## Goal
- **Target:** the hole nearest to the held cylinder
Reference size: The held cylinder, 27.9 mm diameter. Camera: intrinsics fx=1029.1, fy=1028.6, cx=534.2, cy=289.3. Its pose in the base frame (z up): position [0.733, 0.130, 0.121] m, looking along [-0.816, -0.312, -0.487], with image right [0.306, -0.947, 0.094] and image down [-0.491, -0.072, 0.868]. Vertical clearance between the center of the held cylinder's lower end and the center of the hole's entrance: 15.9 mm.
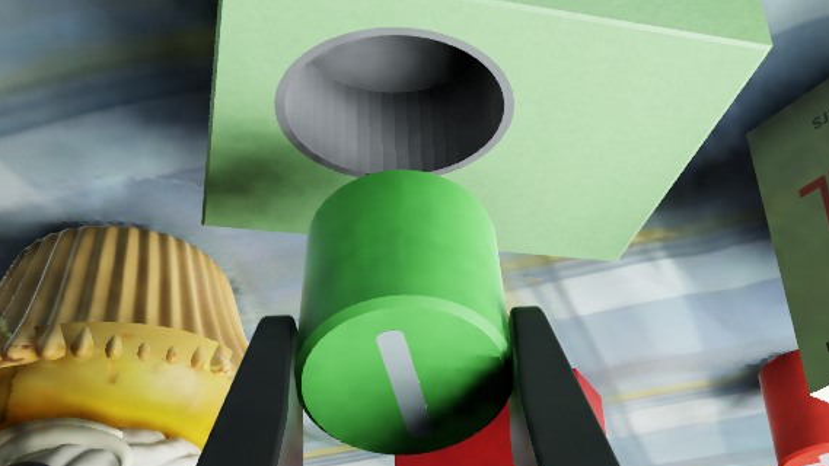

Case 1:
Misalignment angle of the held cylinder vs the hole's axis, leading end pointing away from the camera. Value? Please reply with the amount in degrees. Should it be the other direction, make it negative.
+22
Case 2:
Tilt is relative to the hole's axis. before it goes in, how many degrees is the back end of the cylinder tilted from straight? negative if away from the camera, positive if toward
+22°
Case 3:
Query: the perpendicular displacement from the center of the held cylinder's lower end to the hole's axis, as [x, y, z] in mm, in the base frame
[11.5, 2.7, 0.0]
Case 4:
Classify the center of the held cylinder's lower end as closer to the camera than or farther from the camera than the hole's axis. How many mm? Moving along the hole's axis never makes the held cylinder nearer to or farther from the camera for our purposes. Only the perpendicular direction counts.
Farther, 11.9 mm
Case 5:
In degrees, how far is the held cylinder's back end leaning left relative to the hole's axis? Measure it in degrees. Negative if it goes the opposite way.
0
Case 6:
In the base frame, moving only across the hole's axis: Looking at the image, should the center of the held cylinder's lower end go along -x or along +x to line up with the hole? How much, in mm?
+x, 11.5 mm
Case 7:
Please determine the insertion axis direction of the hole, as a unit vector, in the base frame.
[0.00, 0.00, -1.00]
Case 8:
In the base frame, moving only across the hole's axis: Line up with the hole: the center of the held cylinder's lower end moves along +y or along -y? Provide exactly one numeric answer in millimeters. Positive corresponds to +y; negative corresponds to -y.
+2.7
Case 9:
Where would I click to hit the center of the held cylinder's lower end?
[402, 245]
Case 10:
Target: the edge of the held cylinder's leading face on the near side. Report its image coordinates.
[399, 165]
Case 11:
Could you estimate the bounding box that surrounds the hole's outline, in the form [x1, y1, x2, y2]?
[284, 35, 504, 175]
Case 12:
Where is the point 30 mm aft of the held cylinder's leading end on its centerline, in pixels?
[406, 385]
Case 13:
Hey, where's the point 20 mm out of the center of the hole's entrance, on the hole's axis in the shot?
[400, 225]
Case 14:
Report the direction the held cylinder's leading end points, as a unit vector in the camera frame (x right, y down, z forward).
[-0.11, -0.62, 0.77]
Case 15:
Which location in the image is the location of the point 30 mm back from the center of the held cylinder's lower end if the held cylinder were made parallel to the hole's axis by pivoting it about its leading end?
[409, 433]
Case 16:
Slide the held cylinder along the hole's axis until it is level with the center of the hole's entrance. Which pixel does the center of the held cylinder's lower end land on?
[399, 160]
